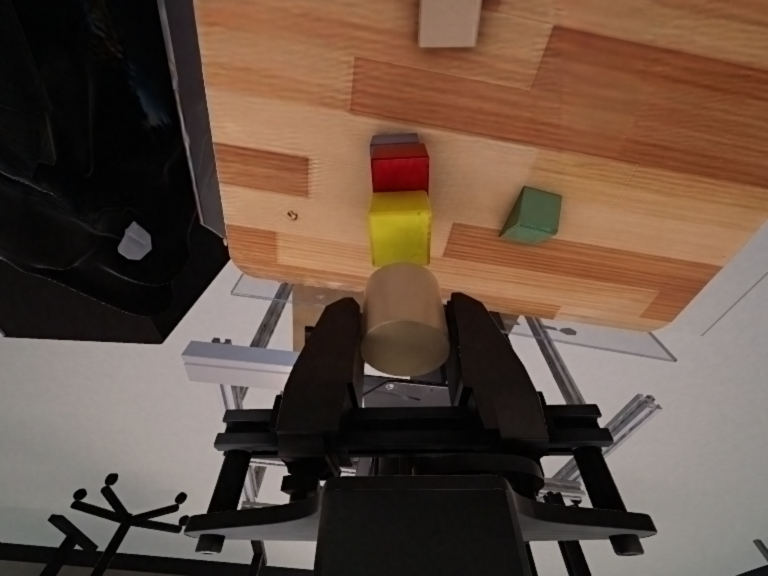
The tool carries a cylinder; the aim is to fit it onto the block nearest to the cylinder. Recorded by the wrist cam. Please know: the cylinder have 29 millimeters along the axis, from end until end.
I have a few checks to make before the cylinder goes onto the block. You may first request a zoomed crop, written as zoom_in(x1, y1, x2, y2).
zoom_in(290, 180, 500, 390)
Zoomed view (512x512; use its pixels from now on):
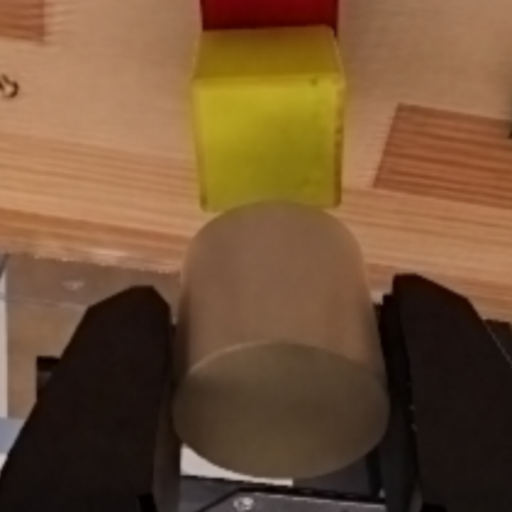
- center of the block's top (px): x=267, y=150
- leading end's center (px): x=272, y=272
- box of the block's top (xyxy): [187, 76, 343, 216]
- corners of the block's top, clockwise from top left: x=187, y=84, x=343, y=76, x=340, y=211, x=200, y=216
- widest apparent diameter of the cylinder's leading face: 183 px
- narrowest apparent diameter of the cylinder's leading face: 138 px
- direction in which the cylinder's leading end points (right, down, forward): [0.01, -0.65, 0.76]
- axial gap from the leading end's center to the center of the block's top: 36 mm
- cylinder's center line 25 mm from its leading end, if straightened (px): x=274, y=385
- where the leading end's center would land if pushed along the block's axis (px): x=270, y=162
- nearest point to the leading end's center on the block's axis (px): x=269, y=259

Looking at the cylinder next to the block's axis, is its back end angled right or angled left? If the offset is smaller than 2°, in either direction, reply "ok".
ok

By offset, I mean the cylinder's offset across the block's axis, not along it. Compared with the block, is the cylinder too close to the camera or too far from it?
Too far

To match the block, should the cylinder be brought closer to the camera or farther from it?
Closer

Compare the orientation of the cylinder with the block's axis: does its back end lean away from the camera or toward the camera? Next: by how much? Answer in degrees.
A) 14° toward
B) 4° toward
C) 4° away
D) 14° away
C

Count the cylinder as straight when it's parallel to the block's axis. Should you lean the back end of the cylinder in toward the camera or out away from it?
toward
